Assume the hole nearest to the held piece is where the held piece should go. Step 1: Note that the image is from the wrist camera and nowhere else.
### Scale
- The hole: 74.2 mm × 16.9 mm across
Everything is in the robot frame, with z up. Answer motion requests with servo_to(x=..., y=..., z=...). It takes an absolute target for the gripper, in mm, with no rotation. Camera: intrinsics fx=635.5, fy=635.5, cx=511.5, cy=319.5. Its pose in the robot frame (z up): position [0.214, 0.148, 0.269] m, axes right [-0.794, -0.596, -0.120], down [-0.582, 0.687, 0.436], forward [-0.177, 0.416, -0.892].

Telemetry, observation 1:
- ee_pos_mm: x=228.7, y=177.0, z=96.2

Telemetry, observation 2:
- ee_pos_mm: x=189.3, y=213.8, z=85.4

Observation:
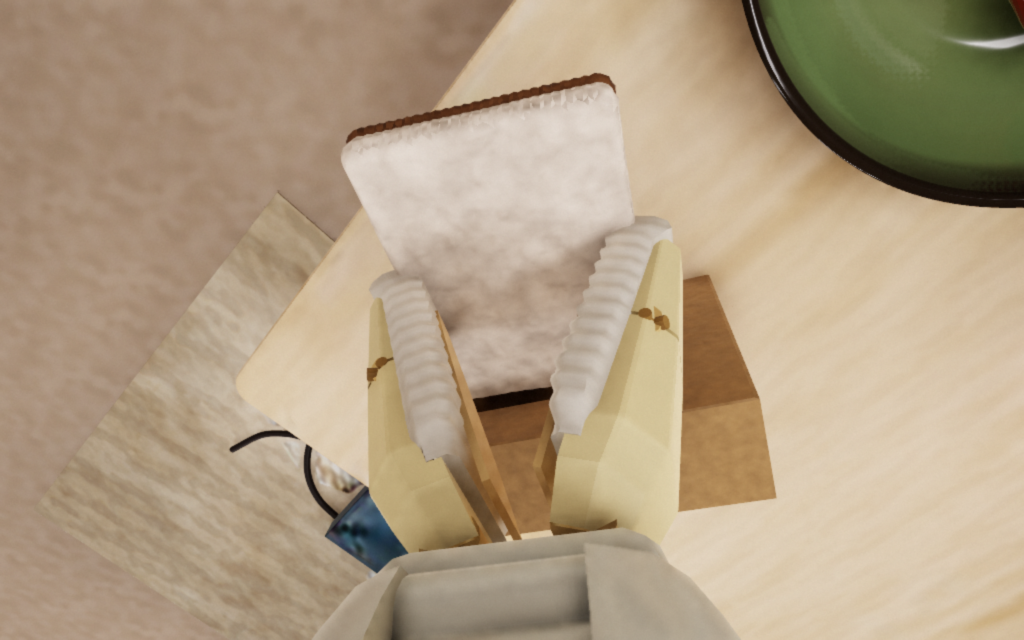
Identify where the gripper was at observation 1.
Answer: x=228.7, y=177.0, z=96.2
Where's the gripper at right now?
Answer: x=189.3, y=213.8, z=85.4
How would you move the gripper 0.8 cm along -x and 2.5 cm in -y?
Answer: servo_to(x=181.3, y=188.8, z=85.4)
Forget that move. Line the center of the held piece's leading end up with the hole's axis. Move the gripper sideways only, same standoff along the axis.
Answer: servo_to(x=189.1, y=213.5, z=85.5)
